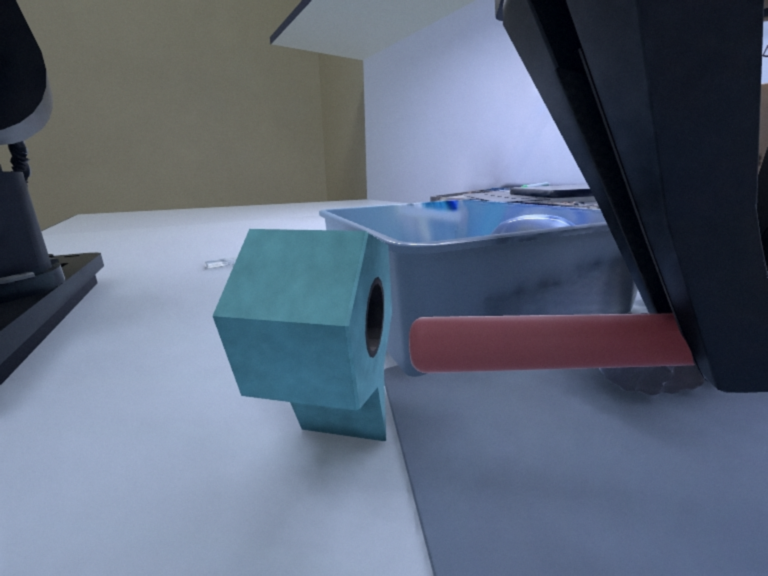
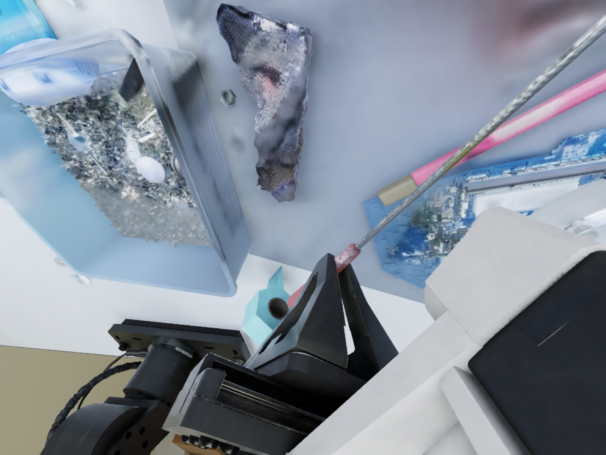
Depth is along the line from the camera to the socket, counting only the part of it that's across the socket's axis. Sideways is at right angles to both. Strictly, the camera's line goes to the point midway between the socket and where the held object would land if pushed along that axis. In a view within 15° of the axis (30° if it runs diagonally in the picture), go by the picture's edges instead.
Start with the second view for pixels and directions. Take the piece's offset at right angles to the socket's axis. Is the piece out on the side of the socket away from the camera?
Yes
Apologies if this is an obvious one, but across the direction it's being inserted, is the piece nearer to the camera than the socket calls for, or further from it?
further
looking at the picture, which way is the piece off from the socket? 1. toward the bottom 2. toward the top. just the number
1
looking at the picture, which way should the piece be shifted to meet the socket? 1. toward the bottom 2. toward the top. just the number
2
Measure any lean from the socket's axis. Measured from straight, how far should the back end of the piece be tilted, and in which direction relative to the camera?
6°, away from the camera
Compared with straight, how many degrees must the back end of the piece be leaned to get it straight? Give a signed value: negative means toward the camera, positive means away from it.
+6°
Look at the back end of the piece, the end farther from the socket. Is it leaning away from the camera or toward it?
Toward it
